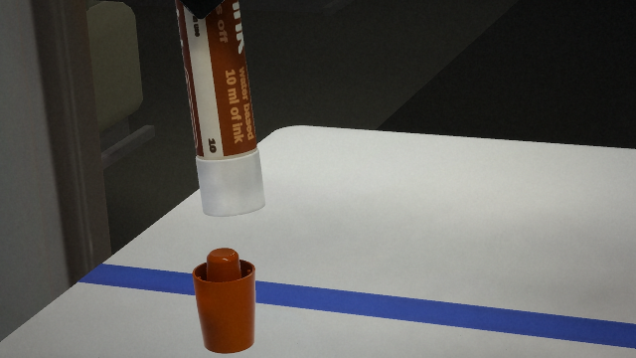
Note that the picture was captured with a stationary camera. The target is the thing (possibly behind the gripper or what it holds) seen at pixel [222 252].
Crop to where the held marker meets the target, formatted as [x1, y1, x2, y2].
[140, 90, 360, 310]
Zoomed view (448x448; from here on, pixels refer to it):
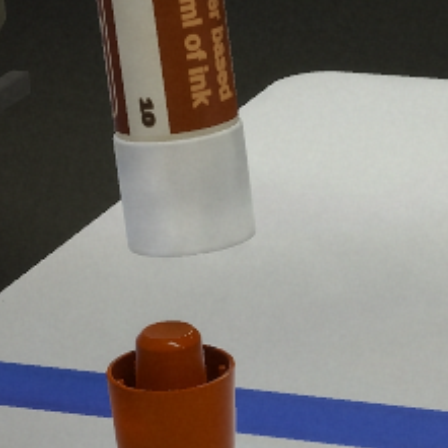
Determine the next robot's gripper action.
Swing the held marker's upper end 3° to the right and 6° toward the viewer, pivoting on its bottom. Shift the held marker 4.4 mm to the left and 3.9 mm toward the viewer. Then push it straight on.
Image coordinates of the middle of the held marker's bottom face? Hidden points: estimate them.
(192, 240)
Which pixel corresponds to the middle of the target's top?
(167, 330)
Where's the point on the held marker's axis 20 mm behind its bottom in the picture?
(173, 100)
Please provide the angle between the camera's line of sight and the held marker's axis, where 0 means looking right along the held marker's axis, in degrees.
76
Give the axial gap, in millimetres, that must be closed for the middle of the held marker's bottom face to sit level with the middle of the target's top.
11.5 mm
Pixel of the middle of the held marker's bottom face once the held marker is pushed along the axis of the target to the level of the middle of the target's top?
(198, 317)
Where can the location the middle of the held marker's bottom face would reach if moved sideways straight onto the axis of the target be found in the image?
(161, 252)
